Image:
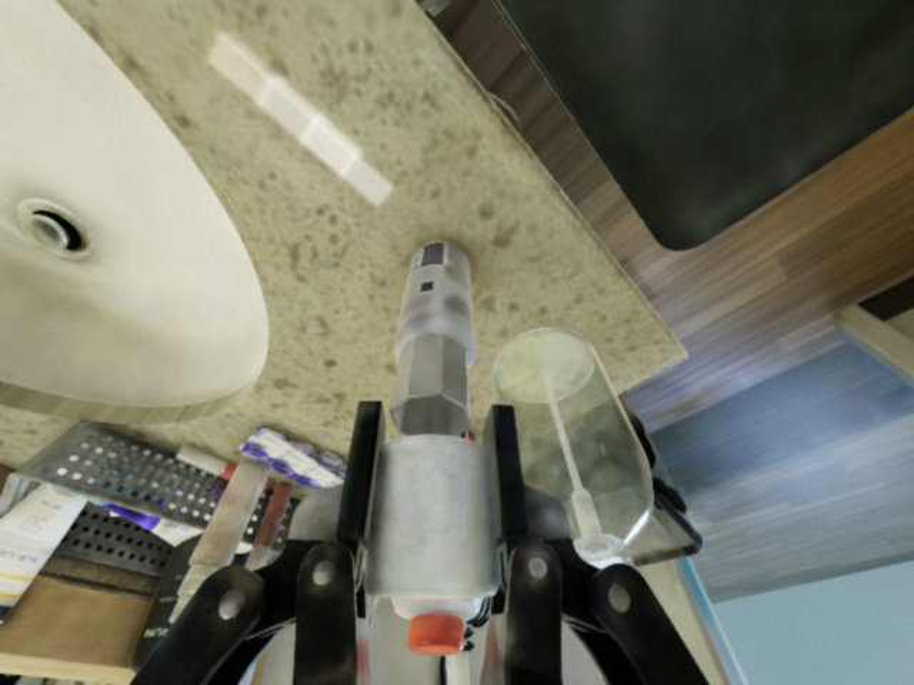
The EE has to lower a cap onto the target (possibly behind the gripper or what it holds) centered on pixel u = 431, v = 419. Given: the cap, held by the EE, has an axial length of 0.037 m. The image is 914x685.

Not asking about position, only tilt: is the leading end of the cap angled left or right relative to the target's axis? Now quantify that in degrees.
1° left
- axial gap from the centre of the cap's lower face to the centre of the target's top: 18.4 mm
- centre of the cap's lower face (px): (434, 454)
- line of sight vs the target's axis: 52°

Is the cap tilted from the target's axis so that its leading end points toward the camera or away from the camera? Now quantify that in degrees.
13° toward

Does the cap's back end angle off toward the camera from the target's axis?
no
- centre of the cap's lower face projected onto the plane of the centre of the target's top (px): (436, 408)
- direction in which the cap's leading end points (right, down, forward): [0.00, -0.79, 0.61]
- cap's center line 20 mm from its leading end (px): (431, 524)

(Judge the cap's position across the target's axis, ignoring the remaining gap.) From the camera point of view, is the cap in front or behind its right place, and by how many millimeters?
In front, 6.4 mm

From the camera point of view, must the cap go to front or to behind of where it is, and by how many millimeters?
To behind, 6.4 mm
